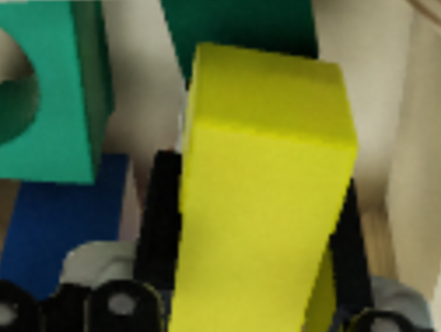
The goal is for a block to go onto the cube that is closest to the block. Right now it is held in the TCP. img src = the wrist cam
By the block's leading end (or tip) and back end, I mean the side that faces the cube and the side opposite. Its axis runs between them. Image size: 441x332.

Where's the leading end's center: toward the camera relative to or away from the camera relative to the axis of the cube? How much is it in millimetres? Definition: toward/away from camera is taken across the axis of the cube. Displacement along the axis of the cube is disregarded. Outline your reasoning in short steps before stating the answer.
Leading end at (246,171), cube at (245,149)
Gap along the axis ≈ 6.6 mm
Pushed straight on, it lands at (246,150)
Its miss has a component of 1.1 px away from the camera
Scale that way ≈ 3.33 px/mm
Offset = 1.1 / 3.33 = 0.3 mm
Answer: away, 0.3 mm
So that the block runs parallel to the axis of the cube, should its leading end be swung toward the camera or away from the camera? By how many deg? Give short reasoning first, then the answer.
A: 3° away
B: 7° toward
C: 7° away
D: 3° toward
Leading end at (246,171)
20 mm back along its center line: (244,232)
If it were straight, that would be at (246,240)
The difference has a component of 8.0 px toward the camera
At about 3.35 px/mm, that's 8.0 / 3.35 = 2.4 mm
Its back end leans asin(2.4 / 20) = 7° that way, so its leading end points away from the camera
Answer: B
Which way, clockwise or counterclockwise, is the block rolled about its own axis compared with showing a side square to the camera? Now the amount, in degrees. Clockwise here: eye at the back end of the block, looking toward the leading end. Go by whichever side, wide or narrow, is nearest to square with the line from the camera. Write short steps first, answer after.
Across its leading end, its midline runs from (179,161) to (311,180)
Square to the camera, that would run from (179,168) to (312,173)
So it's rolled about 8° clockwise
Answer: clockwise, 8°
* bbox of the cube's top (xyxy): [170, 87, 327, 204]
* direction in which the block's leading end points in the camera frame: [0.03, -0.54, 0.84]
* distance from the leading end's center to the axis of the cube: 0.4 mm
